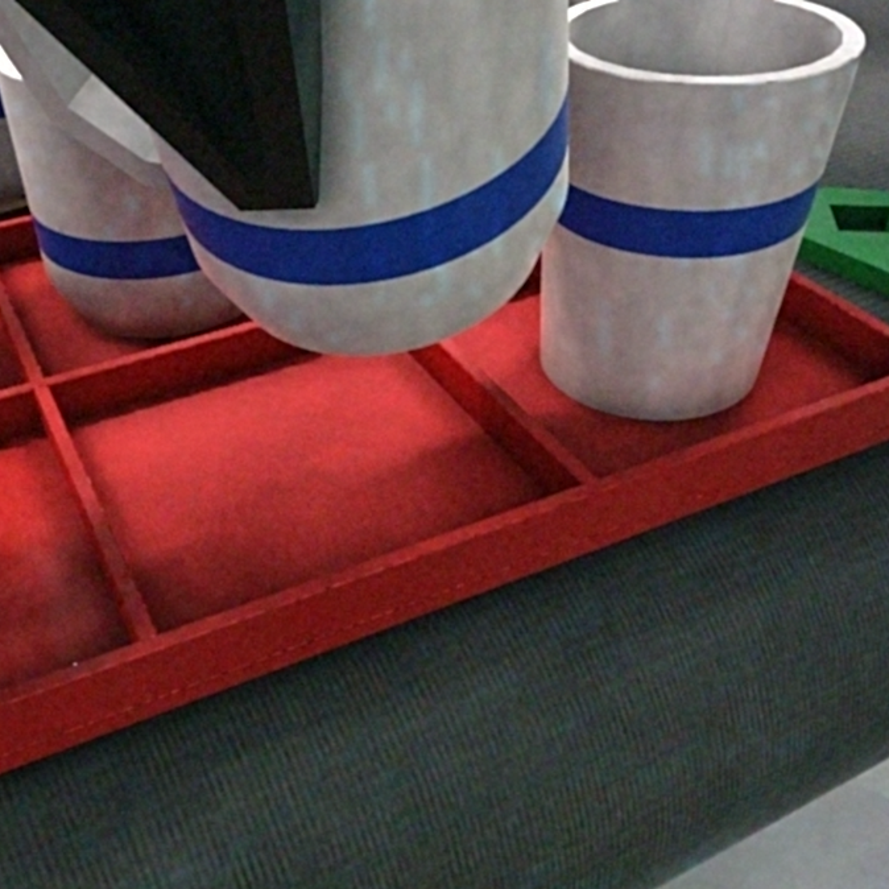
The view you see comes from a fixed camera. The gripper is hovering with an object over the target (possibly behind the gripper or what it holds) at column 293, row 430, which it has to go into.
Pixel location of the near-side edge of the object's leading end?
(400, 356)
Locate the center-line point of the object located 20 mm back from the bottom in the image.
(363, 131)
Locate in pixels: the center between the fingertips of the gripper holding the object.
(367, 66)
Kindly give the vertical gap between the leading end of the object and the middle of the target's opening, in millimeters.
39.3
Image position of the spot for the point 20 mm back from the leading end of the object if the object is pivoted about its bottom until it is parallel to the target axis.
(379, 114)
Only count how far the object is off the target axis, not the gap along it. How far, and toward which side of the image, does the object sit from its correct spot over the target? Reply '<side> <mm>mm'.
right 16.9mm
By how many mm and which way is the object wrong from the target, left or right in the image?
16.9 mm right
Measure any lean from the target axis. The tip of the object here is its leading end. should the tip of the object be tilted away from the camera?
no
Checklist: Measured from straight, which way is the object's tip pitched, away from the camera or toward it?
The tip is pitched 12.4° away from the camera.
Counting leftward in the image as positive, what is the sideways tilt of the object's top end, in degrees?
7.5°
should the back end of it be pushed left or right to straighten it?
right
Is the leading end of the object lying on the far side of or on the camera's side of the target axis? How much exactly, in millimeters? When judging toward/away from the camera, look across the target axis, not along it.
6.5 mm to the camera's side
